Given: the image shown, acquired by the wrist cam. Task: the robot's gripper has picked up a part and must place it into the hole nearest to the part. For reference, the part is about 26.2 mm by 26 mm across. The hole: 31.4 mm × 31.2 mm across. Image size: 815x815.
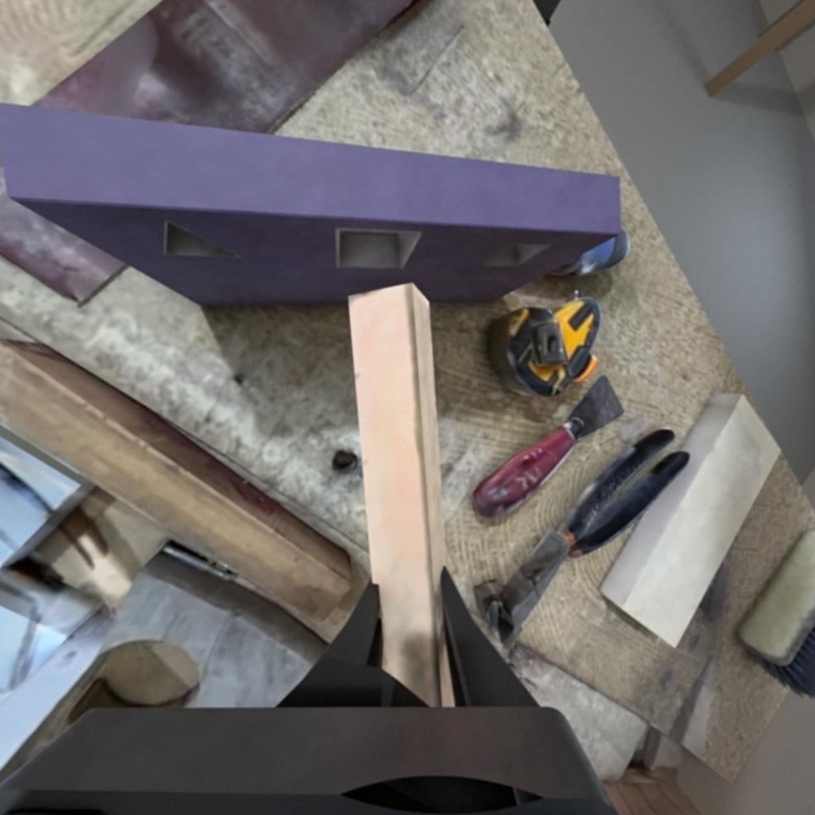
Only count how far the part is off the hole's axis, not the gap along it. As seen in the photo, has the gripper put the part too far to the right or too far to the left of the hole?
It has put it too far to the right.
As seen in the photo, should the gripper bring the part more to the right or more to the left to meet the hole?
It should bring it more to the left.
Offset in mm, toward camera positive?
10.0 mm
